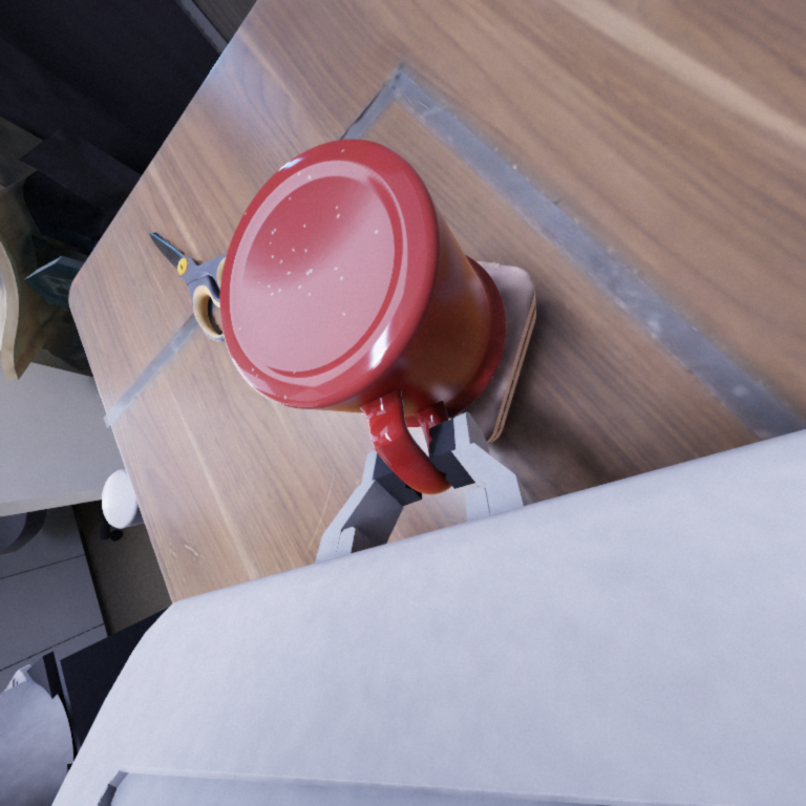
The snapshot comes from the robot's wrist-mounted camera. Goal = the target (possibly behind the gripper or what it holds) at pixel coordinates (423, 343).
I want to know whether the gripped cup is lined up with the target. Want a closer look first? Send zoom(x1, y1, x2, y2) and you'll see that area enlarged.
zoom(290, 170, 650, 530)
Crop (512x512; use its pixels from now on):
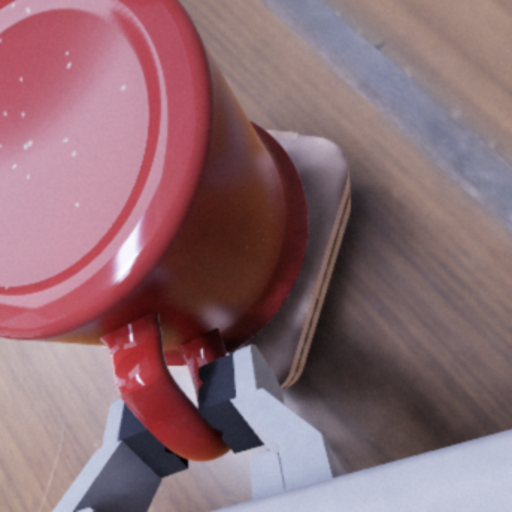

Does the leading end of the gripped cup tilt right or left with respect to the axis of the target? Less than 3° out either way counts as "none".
none
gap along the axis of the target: 15.3 mm
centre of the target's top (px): (190, 247)
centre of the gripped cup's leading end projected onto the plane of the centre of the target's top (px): (190, 247)
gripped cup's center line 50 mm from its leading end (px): (100, 192)
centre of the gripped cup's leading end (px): (176, 238)
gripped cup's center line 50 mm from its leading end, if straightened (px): (107, 192)
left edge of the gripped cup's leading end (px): (71, 251)
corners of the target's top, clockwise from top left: (125, 126), (338, 150), (267, 389), (72, 325)
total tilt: 2°
